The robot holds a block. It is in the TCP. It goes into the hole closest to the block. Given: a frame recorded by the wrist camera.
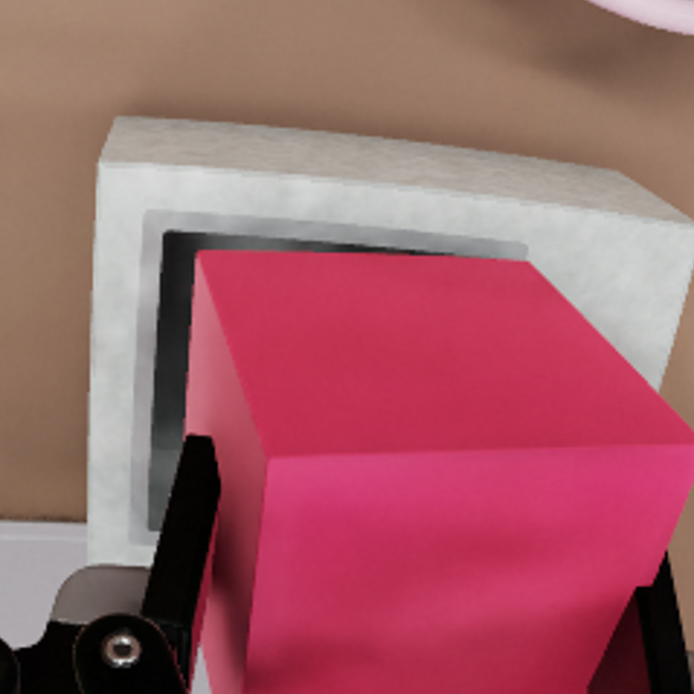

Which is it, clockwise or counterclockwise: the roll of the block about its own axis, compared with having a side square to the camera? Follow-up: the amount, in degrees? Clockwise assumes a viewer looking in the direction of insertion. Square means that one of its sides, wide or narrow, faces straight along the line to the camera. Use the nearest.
30° clockwise
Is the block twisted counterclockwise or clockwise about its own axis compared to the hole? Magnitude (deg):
1° counterclockwise
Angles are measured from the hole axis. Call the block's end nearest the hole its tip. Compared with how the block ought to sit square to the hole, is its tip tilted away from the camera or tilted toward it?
Toward it
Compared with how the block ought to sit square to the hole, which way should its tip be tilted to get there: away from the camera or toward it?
Away from the camera
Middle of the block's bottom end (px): [348, 403]
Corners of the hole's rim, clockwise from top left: [163, 229], [507, 259], [445, 542], [146, 531]
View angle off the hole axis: 28°
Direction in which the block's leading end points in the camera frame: [-0.22, -0.57, 0.79]
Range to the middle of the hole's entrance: 19.3 cm
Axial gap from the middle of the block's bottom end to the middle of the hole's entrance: 6.8 mm
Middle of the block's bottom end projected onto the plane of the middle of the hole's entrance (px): [342, 387]
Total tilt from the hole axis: 8°
